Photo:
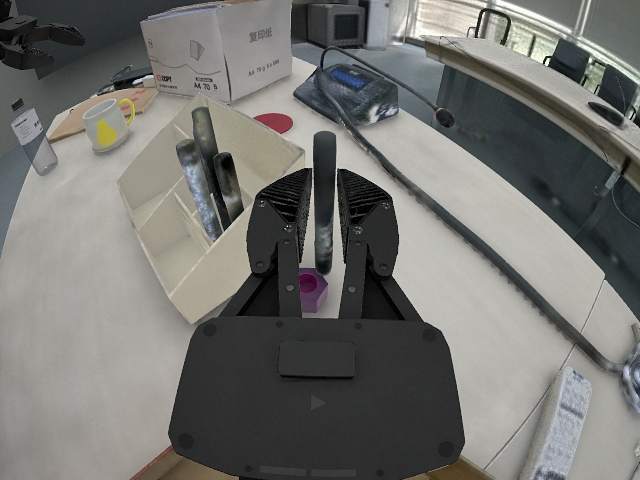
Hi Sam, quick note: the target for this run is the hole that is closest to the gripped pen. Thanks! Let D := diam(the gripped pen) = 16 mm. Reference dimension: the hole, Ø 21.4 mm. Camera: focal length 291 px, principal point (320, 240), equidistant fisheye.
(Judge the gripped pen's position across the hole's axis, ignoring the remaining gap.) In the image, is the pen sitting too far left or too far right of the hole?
Right
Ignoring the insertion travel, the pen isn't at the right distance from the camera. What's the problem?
It's too far from the camera.
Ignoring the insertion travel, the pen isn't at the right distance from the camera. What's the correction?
Bring it closer to the camera.
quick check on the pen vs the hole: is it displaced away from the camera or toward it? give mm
away from the camera, 12 mm
